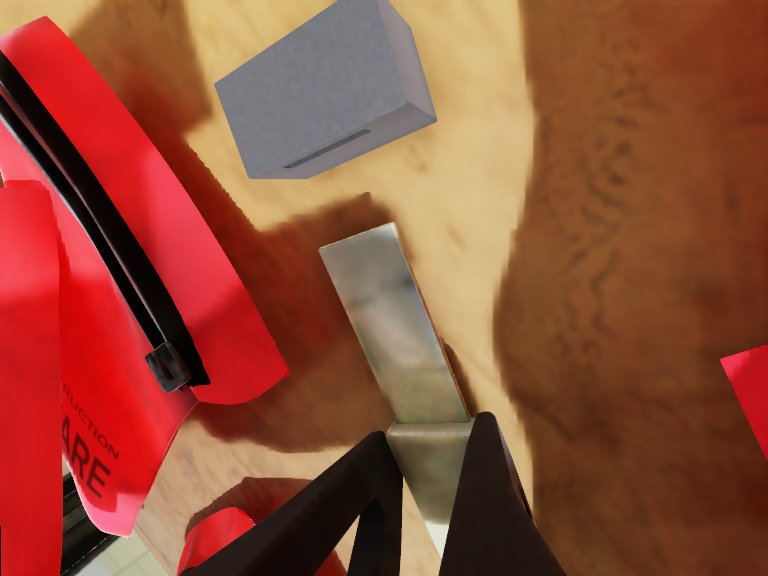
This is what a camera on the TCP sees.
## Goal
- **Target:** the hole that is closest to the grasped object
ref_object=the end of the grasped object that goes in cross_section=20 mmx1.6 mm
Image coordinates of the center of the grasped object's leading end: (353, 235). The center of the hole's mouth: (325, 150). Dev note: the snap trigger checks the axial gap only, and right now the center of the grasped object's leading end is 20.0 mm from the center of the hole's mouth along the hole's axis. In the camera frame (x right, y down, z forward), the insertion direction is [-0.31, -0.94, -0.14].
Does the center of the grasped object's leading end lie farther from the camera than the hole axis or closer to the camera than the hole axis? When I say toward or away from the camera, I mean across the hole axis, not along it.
closer
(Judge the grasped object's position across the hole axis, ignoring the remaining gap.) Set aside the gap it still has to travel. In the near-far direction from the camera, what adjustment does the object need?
Move it farther from the camera.
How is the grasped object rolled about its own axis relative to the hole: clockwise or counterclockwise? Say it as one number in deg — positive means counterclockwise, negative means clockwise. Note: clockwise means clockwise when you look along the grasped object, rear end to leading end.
+6.4
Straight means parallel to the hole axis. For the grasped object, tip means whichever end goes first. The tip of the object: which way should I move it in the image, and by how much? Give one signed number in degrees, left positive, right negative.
-4.4°
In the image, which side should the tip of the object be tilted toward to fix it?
Right
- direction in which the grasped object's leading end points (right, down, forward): [-0.37, -0.90, -0.23]
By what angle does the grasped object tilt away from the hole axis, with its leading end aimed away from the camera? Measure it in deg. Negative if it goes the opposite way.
-4.8
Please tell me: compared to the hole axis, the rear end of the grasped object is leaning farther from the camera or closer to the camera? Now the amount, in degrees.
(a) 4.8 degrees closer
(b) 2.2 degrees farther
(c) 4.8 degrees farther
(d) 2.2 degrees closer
c
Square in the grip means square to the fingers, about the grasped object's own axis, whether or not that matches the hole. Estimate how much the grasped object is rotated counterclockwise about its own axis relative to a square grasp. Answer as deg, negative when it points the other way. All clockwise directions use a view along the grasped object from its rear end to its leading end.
+11.8
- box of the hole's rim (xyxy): [281, 128, 372, 168]
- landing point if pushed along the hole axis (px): (321, 141)
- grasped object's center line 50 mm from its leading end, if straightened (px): (422, 443)
